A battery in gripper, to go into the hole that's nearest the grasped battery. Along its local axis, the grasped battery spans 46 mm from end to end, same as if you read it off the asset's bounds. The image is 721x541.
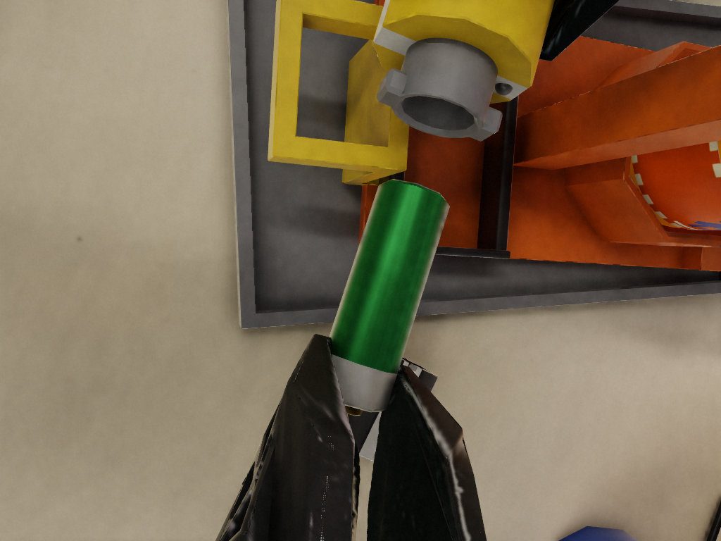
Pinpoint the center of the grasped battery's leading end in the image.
[415, 192]

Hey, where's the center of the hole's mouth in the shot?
[436, 117]

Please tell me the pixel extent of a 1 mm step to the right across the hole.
4.8

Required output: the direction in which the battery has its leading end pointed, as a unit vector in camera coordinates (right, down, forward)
[0.31, -0.95, 0.09]

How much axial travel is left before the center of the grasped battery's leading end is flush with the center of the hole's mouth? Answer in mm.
17.3 mm

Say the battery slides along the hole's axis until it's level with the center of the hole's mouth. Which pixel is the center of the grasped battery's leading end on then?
[437, 113]

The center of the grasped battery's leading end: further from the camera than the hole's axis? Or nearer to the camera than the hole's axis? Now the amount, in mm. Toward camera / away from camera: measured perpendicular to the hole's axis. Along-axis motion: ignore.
1.9 mm nearer

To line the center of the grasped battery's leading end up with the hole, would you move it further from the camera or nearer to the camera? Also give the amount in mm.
1.9 mm further

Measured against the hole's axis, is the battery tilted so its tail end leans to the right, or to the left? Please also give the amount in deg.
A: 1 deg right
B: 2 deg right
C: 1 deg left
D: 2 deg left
D

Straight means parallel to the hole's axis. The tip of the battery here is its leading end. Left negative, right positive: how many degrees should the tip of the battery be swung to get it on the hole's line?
-2°

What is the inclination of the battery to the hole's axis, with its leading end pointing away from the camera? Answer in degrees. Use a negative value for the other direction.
-1
